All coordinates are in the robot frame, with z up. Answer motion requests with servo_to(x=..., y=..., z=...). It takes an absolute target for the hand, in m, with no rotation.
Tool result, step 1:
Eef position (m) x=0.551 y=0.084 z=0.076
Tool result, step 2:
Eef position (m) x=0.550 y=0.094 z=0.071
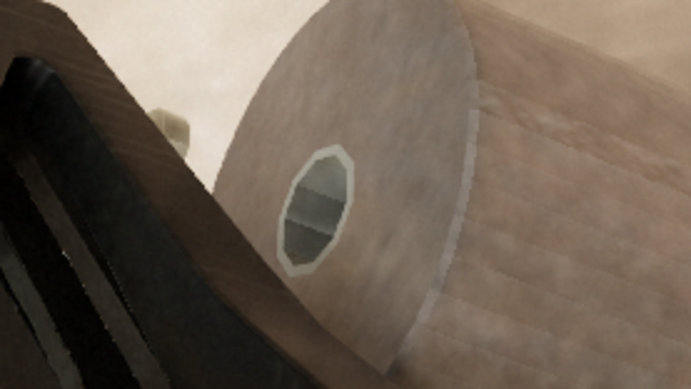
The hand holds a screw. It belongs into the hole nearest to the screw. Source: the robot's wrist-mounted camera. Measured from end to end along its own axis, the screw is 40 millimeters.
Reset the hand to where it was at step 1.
servo_to(x=0.551, y=0.084, z=0.076)

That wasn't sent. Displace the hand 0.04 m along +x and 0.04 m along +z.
servo_to(x=0.590, y=0.094, z=0.111)
